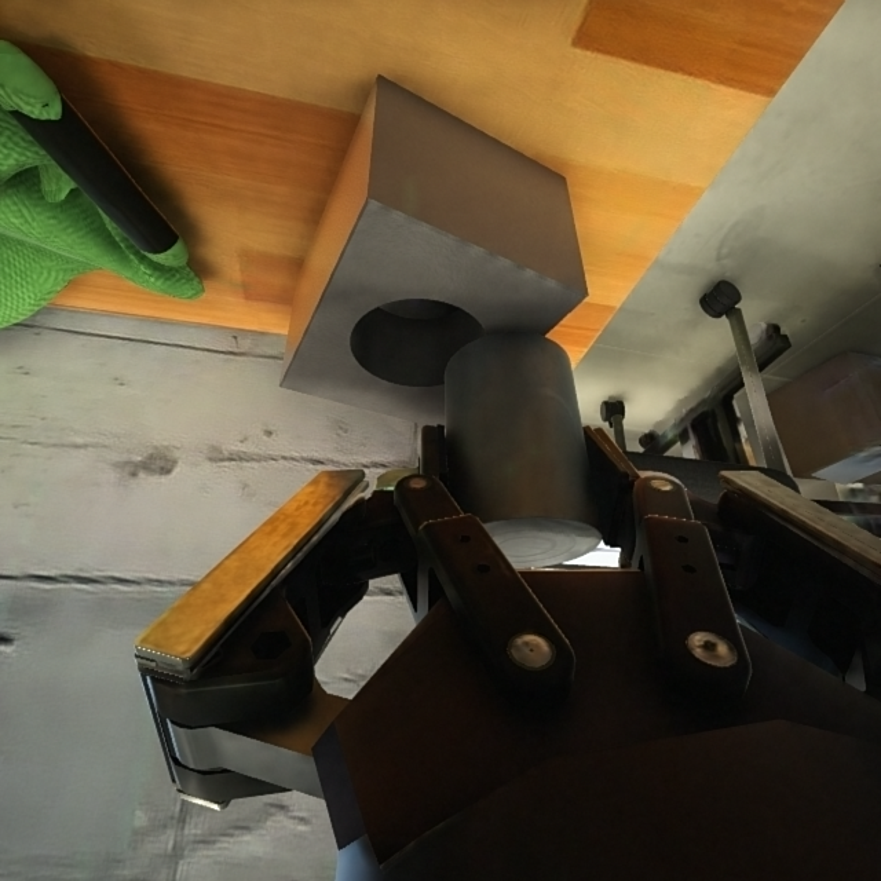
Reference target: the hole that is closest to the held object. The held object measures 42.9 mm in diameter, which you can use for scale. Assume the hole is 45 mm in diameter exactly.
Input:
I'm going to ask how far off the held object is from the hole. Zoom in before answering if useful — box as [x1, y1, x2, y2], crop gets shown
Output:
[270, 160, 720, 610]
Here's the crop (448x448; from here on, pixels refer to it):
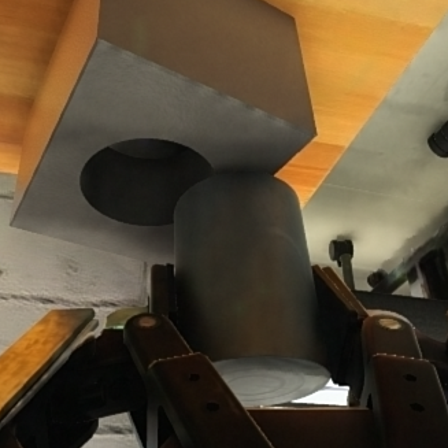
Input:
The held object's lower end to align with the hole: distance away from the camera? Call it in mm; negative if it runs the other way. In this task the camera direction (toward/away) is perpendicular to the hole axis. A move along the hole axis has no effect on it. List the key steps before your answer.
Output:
Leading end at (236, 213), hole at (148, 187)
Gap along the axis ≈ 3.4 mm
Pushed straight in, it lands at (235, 205)
Its miss has a component of 22.0 px away from the camera
Scale that way ≈ 1.83 px/mm
Offset = 22.0 / 1.83 = 12.0 mm
So: -12.0
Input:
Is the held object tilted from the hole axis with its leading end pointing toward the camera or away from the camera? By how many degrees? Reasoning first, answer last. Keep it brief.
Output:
Leading end at (236, 213)
50 mm back along its center line: (249, 348)
If it were straight, that would be at (247, 350)
The difference has a component of 2.3 px toward the camera
At about 1.24 px/mm, that's 2.3 / 1.24 = 1.9 mm
Its back end leans asin(1.9 / 50) = 2° that way, so its leading end points away from the camera
So: away, 2°
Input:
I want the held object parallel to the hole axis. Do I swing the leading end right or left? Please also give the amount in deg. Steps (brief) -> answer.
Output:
Leading end at (236, 213)
50 mm back along its center line: (249, 348)
If it were straight, that would be at (247, 350)
The difference has a component of 1.1 px right
At about 3.4 px/mm, that's 1.1 / 3.4 = 0.3 mm
Its back end leans asin(0.3 / 50) = 0° that way
So: 0°
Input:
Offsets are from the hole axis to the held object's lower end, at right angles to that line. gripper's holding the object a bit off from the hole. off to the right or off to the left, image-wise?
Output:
to the right
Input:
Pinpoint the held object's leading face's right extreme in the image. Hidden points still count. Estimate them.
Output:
(299, 210)
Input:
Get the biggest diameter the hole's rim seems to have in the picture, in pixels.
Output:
137 px
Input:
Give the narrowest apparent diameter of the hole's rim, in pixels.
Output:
87 px
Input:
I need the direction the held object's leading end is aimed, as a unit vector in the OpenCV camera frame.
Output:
[-0.01, -0.86, 0.51]
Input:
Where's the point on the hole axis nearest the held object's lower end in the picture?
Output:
(148, 195)
